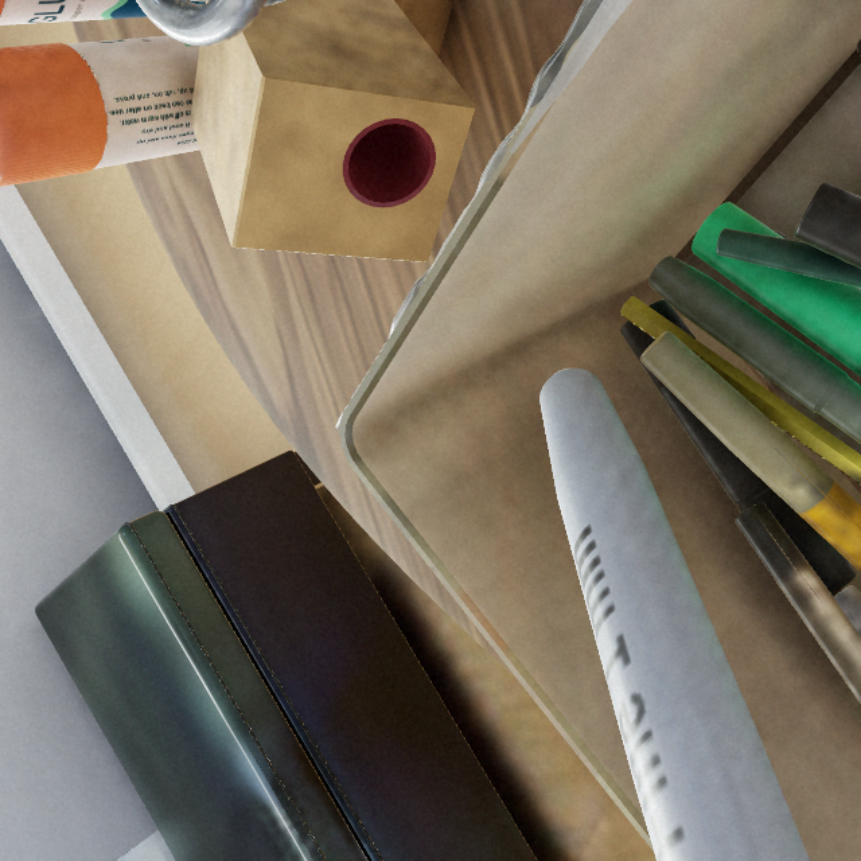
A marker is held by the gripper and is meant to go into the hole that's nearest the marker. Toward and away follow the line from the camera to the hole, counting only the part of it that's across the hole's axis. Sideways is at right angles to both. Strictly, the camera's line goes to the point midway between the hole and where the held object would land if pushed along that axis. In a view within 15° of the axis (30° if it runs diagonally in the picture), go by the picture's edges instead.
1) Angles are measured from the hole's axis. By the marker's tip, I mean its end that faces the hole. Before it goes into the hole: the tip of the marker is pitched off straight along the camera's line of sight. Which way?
Away from the lens
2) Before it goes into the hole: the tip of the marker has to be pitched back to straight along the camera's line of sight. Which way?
Toward the lens
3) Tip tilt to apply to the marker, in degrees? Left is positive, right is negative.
+8°
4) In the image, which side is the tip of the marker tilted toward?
Right
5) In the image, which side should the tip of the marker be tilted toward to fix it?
Left
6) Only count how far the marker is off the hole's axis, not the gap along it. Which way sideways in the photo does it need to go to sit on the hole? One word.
left
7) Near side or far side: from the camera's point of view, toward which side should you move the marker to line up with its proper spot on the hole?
Far side
